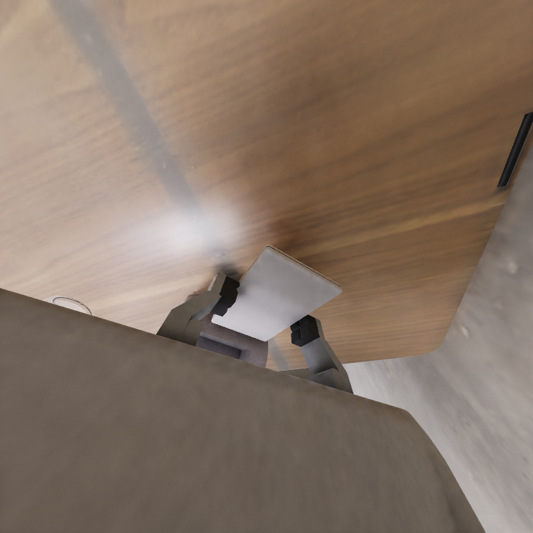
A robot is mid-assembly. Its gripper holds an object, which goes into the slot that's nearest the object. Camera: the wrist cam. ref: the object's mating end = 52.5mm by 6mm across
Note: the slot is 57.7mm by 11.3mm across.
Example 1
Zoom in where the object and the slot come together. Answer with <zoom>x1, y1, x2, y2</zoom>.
<zoom>150, 240, 340, 430</zoom>
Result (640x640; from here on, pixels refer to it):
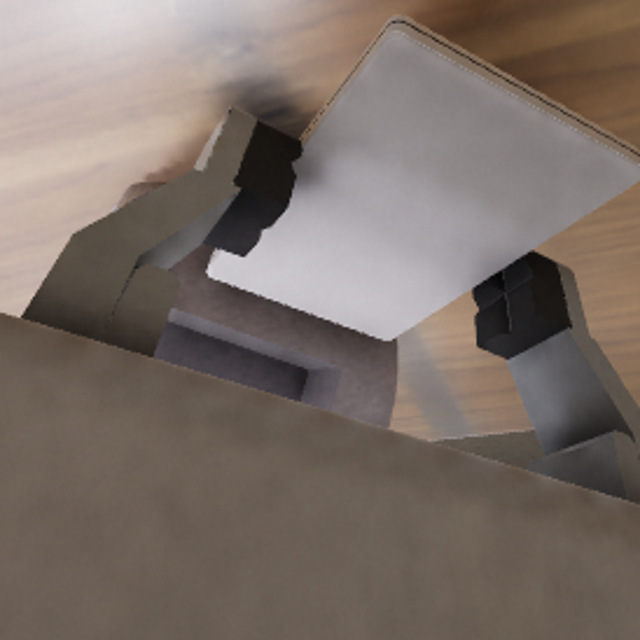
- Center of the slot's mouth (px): [230, 355]
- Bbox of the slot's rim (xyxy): [98, 291, 342, 416]
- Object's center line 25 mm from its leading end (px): [354, 255]
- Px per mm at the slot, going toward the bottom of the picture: 4.7
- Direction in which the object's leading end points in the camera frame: [-0.57, 0.63, 0.53]
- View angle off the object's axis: 36°
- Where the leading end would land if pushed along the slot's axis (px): [290, 305]
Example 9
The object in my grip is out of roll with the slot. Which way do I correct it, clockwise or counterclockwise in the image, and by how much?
Clockwise, by 2°.
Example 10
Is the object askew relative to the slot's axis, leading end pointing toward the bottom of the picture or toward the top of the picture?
Down
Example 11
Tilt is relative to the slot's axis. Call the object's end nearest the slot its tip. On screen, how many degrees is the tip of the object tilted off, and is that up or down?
17°, down
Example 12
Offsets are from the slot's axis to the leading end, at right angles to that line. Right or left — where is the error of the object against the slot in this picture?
Right
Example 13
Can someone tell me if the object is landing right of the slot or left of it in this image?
It's landing right of it.
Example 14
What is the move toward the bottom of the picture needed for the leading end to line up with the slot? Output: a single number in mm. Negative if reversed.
12.1
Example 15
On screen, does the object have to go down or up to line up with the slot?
Down
